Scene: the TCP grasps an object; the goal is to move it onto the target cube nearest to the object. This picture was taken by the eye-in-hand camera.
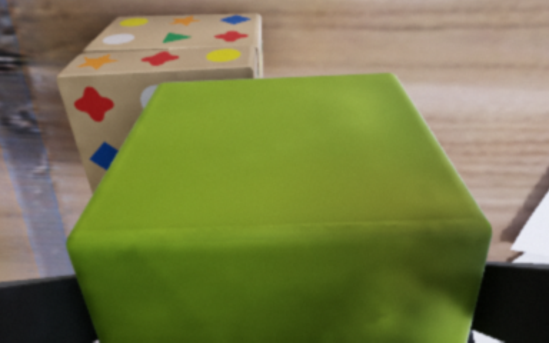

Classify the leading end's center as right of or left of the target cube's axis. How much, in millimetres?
right, 32 mm
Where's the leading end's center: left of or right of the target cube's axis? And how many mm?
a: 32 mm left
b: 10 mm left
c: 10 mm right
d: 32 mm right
d
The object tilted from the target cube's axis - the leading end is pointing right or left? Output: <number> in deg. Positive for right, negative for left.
1
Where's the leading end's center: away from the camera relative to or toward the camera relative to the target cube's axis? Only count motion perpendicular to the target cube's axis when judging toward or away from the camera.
toward
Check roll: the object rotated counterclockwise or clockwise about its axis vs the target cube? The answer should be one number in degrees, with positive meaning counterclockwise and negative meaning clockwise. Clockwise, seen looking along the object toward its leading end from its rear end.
0
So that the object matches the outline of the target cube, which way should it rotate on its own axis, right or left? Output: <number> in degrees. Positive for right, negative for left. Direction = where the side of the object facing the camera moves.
0
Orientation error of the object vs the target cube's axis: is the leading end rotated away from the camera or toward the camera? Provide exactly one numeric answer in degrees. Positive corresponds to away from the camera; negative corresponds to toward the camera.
1
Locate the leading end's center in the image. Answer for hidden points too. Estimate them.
(280, 174)
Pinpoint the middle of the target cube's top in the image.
(169, 155)
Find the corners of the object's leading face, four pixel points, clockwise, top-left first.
(157, 80), (395, 70), (380, 249), (189, 255)
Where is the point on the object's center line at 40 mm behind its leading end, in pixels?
(282, 298)
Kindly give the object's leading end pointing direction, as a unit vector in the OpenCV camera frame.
[0.01, -0.46, 0.89]
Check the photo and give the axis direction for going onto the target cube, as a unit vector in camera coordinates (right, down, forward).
[0.00, -0.48, 0.88]
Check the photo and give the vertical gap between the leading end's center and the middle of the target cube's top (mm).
14 mm
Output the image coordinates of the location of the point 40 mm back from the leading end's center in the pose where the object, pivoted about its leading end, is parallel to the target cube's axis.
(284, 302)
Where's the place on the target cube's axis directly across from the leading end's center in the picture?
(158, 185)
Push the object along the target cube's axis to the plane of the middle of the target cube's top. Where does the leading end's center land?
(279, 144)
